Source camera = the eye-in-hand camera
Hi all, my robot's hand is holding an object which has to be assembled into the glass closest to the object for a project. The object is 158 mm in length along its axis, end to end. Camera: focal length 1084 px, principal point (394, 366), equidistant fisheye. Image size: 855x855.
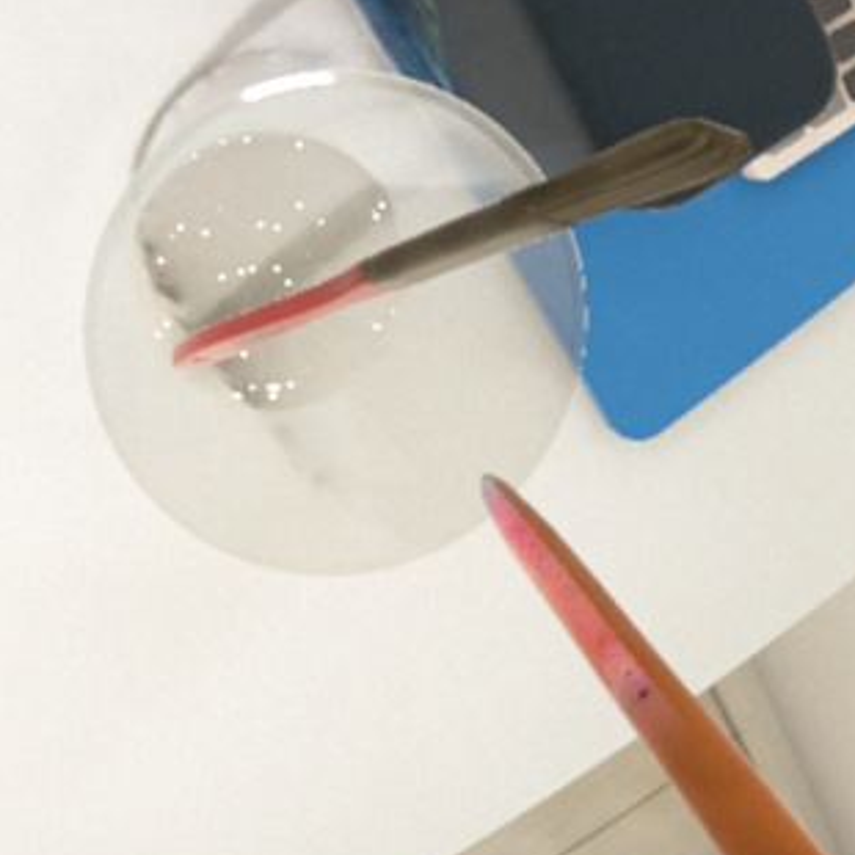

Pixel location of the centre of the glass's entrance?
(346, 331)

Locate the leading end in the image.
(486, 478)

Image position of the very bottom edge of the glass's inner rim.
(348, 565)

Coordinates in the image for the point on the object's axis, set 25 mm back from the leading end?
(527, 533)

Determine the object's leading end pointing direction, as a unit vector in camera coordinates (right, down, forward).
[-0.17, -0.23, 0.96]

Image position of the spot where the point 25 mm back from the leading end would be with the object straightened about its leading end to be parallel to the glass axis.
(538, 524)

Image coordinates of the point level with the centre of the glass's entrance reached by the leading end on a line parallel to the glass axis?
(485, 478)

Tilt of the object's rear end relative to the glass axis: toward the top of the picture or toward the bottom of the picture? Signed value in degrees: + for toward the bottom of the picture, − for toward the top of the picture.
3

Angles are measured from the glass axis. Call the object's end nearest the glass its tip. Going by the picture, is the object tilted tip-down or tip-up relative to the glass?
tip-up

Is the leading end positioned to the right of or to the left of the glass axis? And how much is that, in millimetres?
Right, 23.7 mm

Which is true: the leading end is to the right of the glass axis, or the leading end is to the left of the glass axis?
Right

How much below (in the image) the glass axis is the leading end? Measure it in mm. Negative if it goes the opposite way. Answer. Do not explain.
25.8

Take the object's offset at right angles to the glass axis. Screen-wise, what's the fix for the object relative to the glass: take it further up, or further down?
Take it further up on the screen.

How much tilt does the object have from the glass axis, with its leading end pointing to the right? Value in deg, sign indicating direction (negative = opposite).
4

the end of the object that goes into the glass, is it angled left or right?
right
